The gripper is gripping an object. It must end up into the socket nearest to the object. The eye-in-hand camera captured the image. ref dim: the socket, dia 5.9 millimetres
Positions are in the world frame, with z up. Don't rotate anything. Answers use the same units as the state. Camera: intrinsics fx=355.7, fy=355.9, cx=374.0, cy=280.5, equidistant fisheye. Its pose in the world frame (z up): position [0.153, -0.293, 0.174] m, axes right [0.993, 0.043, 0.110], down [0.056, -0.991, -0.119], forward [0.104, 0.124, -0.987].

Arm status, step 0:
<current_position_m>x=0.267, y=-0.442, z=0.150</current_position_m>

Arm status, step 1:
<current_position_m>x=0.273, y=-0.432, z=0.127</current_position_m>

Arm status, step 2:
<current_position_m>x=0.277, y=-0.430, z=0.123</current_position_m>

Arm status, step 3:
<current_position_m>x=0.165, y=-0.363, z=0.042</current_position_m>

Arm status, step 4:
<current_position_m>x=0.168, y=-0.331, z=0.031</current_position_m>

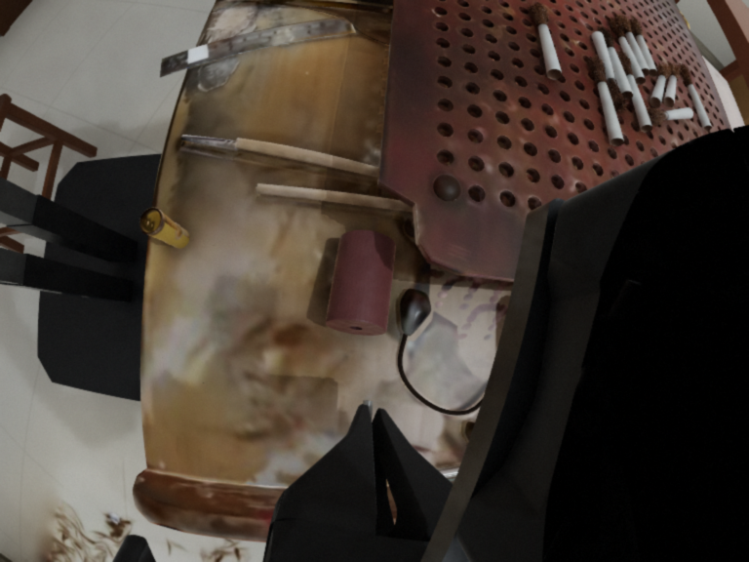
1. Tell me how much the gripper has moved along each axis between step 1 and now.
x=-0.105, y=0.101, z=-0.096
